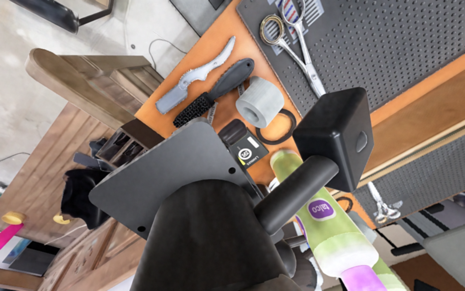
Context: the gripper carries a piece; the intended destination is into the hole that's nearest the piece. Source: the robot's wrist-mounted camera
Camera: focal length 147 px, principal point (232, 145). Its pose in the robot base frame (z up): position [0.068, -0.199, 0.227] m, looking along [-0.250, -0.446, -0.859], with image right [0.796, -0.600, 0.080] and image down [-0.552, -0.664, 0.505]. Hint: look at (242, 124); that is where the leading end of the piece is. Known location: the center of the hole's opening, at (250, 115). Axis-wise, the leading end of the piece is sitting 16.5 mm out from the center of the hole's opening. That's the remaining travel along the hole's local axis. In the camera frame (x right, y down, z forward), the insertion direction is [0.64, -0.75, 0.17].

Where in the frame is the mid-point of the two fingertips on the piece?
(203, 152)
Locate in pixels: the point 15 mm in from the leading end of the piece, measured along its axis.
(233, 132)
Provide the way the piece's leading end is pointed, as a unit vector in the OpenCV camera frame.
[0.76, -0.61, 0.21]
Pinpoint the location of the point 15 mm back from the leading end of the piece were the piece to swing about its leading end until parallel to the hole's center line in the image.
(235, 133)
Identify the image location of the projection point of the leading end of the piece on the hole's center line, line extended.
(242, 124)
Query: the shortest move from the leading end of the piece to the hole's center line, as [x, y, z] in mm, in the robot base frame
[-0.4, 0.6, -0.6]
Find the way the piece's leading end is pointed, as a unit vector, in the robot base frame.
[0.89, -0.14, -0.43]
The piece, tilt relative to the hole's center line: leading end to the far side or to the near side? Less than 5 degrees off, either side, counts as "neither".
neither
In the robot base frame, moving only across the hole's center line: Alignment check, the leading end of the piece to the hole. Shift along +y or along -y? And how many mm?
1 mm +y
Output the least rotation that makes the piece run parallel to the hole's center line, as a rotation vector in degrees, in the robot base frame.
[5, 3, 9]
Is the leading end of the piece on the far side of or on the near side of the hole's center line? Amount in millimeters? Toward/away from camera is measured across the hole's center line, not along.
Can't tell exactly from this view: probably between 11 mm to the near side and 2 mm to the far side. A closer look or another angle would help.
